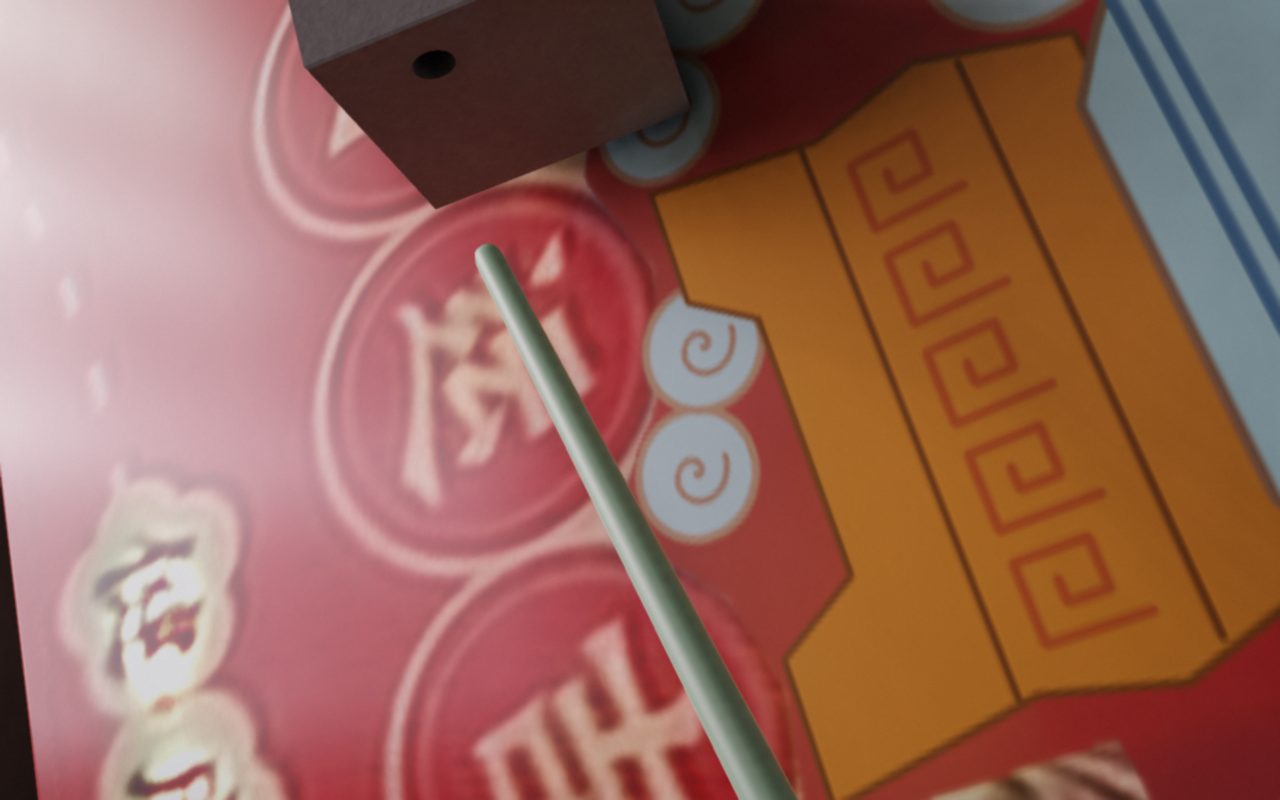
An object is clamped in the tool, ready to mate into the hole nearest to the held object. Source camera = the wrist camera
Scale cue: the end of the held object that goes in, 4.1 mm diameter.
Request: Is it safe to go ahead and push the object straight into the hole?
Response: Not yet. Swing the object's tail end 9 degrees left and 16 degrees to the far side, pivoting on its leading end. Move the object 4 mm to the far side. Then guide it straight in.
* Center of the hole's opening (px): [434, 64]
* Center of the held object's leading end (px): [484, 249]
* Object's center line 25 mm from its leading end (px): [552, 382]
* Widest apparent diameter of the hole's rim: 45 px
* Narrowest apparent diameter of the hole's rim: 28 px
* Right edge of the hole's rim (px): [455, 59]
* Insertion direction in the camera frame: [-0.28, -0.91, 0.31]
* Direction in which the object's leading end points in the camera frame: [-0.42, -0.73, 0.54]
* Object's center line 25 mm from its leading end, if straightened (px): [530, 415]
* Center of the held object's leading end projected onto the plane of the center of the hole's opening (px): [428, 50]
